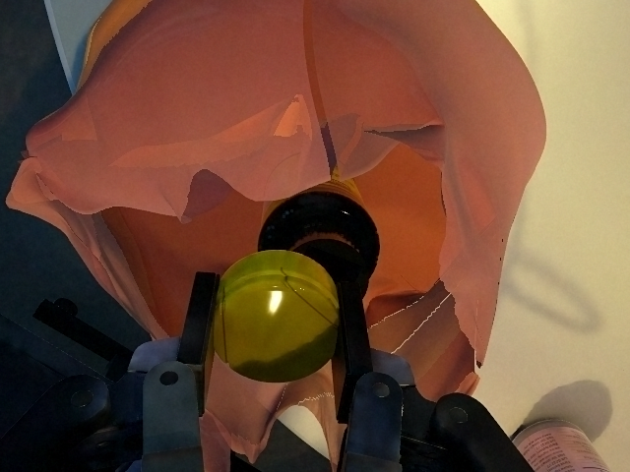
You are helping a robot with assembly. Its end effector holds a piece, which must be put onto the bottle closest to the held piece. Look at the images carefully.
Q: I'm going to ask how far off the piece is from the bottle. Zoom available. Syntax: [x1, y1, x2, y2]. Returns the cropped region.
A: [110, 150, 420, 460]
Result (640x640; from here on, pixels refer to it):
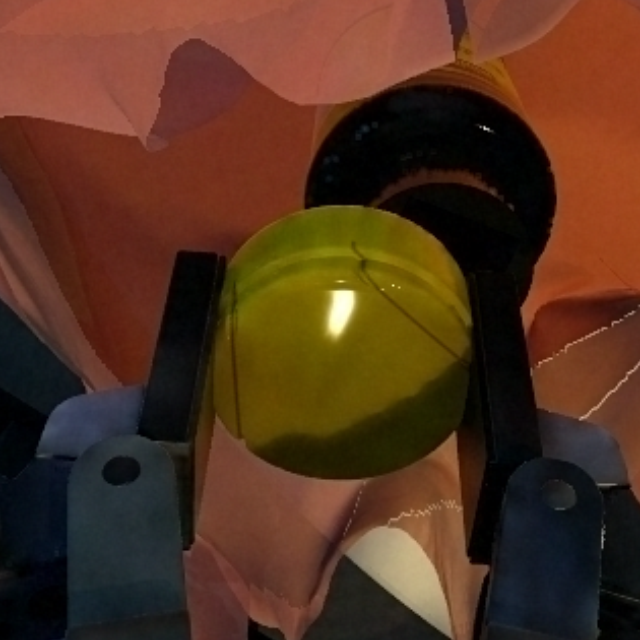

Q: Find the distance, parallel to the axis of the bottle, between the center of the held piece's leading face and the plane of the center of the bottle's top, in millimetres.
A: 16.5 mm

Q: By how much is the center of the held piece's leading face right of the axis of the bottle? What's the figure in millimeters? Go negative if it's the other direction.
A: -16.3

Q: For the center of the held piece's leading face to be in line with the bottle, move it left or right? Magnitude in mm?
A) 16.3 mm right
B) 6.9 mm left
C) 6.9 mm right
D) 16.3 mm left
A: A

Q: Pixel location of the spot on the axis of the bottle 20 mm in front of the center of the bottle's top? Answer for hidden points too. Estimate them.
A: [449, 326]

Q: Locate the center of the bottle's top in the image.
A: [440, 269]

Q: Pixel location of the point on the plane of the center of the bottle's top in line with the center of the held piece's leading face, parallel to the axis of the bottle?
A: [345, 267]

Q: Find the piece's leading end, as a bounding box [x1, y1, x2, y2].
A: [218, 205, 470, 411]

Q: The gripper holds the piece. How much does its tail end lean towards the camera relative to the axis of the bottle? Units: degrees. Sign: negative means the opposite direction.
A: -7

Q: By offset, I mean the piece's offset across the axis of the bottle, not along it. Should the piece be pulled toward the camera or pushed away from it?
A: pushed

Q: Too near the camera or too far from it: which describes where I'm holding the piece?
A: Too near the camera.

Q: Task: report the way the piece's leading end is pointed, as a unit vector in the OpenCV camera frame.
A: [-0.04, -0.48, 0.88]

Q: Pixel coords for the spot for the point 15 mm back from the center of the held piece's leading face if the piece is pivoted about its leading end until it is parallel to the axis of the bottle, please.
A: [343, 364]

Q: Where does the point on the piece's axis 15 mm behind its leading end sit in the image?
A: [341, 375]
